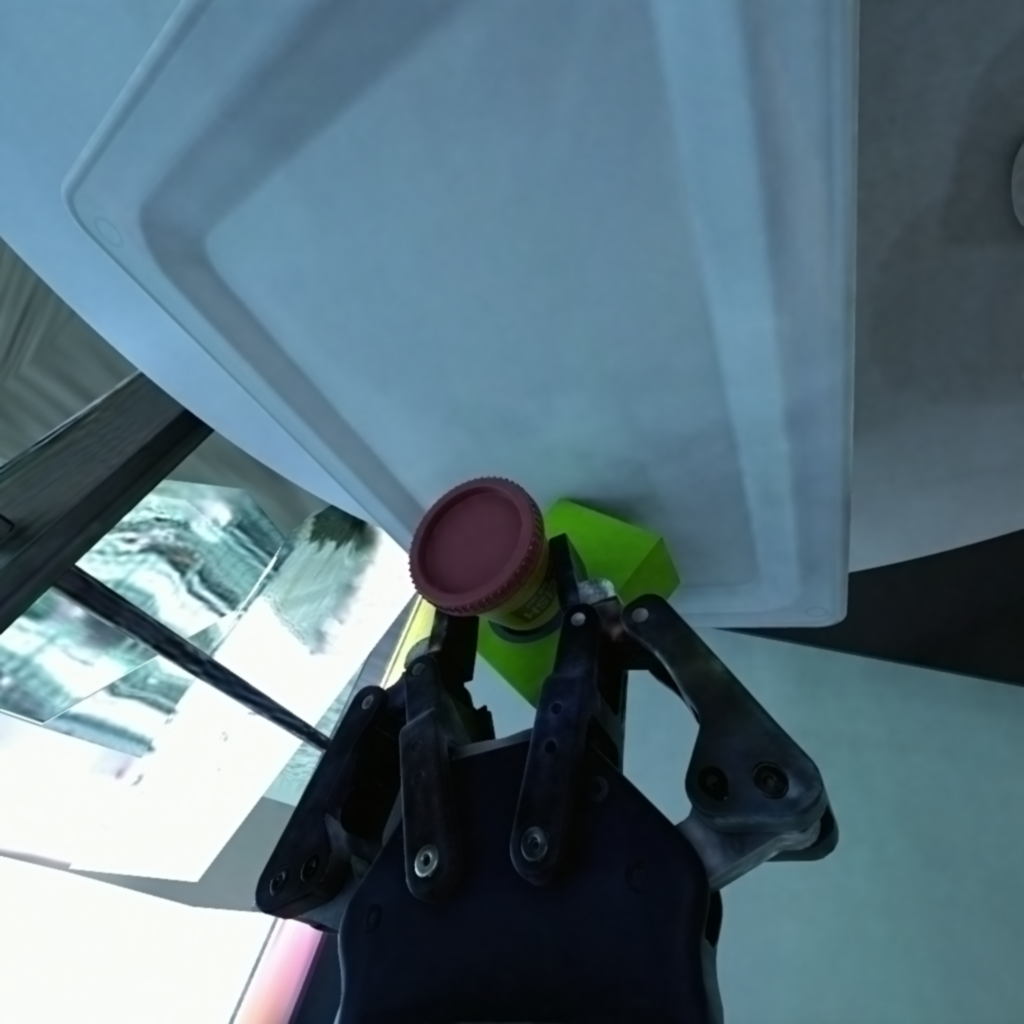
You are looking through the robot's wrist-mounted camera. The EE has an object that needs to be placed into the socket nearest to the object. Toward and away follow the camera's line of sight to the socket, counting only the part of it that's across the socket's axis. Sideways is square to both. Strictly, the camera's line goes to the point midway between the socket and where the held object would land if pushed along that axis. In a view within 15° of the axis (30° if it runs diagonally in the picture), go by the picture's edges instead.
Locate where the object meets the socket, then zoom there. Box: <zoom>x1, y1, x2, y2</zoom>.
<zoom>380, 460, 640, 720</zoom>
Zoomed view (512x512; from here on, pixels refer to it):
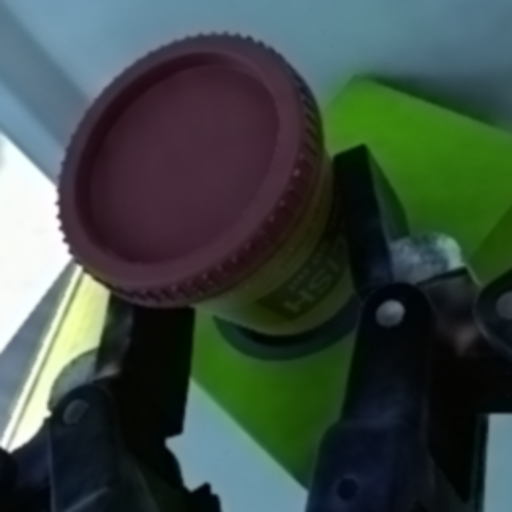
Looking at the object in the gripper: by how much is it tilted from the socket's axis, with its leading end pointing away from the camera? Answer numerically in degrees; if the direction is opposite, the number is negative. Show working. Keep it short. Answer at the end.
If it were straight, the object would be seen about 44° from end-on
It's seen about 33° from end-on
Its rear end leans 44 - 33 = 11° towards the camera, so its leading end points away from the camera
Answer: 11
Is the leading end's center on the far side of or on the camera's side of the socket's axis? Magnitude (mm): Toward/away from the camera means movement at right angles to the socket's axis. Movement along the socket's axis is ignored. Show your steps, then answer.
Leading end at (290, 254), socket at (298, 265)
Gap along the axis ≈ 16.8 mm
Pushed straight in, it lands at (322, 293)
Its miss has a component of 36.4 px towards the camera
Scale that way ≈ 3.2 px/mm
Offset = 36.4 / 3.2 = 11.4 mm
Answer: Camera's side, 11.4 mm
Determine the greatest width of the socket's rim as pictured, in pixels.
176 px
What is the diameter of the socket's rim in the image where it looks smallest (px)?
131 px
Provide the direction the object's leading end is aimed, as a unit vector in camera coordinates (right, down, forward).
[0.44, 0.49, 0.75]
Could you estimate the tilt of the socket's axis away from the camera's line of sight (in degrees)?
43 deg
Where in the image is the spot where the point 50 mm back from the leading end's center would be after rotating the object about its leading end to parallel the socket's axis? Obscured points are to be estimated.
(173, 108)
